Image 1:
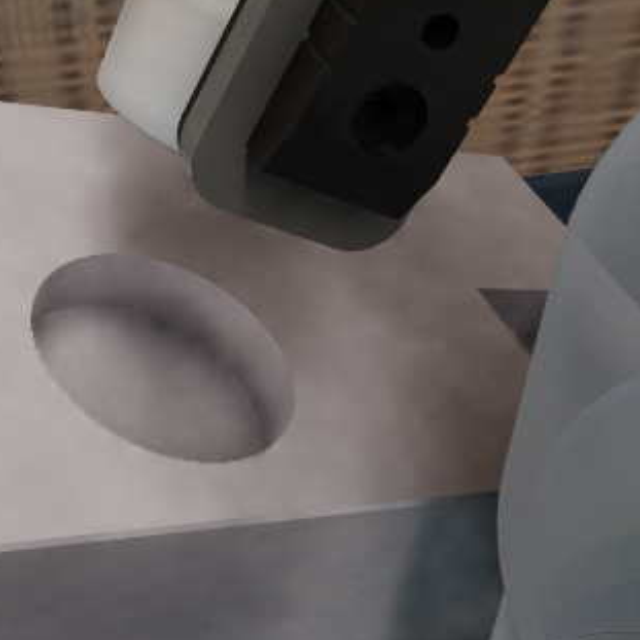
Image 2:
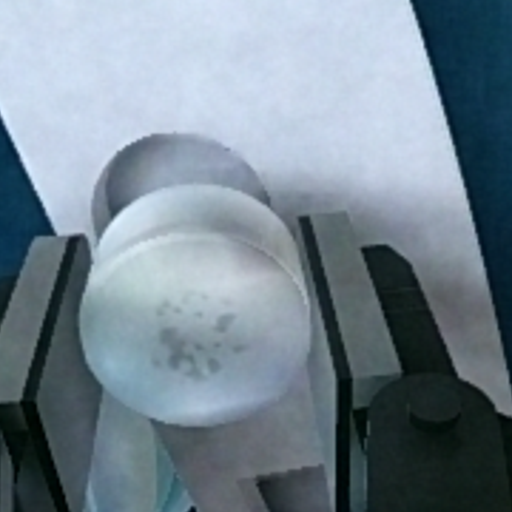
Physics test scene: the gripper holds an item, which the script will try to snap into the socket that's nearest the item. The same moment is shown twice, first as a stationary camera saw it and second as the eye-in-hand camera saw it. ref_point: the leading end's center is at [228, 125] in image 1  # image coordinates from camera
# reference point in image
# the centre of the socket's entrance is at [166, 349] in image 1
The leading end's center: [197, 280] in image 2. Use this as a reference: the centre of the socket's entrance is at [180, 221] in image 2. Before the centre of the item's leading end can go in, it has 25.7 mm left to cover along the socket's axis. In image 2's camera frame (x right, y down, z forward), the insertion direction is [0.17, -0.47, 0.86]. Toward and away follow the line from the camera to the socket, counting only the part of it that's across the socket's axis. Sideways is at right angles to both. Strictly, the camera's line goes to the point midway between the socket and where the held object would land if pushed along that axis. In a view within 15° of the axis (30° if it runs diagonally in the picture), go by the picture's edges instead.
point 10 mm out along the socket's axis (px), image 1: [200, 286]
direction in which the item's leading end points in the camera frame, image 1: [-0.35, 0.84, 0.41]
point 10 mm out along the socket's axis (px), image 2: [168, 246]
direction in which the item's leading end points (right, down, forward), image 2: [0.01, -0.48, 0.88]
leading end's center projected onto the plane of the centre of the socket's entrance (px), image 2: [225, 209]
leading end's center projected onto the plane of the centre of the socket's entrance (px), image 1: [142, 297]
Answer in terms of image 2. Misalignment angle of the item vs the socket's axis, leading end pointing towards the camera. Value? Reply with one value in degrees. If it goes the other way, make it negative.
-3.8
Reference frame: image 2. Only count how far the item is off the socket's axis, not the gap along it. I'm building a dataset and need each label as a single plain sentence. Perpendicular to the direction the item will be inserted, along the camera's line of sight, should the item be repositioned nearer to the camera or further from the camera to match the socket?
It should be repositioned further from the camera.
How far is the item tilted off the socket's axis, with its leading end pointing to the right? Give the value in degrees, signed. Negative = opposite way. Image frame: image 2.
-8.8
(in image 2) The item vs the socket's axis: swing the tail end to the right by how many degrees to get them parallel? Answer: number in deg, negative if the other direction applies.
-8.8
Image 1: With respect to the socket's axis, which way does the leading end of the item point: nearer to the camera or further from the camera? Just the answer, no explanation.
nearer
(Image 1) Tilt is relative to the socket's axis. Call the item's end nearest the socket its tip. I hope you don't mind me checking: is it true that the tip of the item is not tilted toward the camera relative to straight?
No
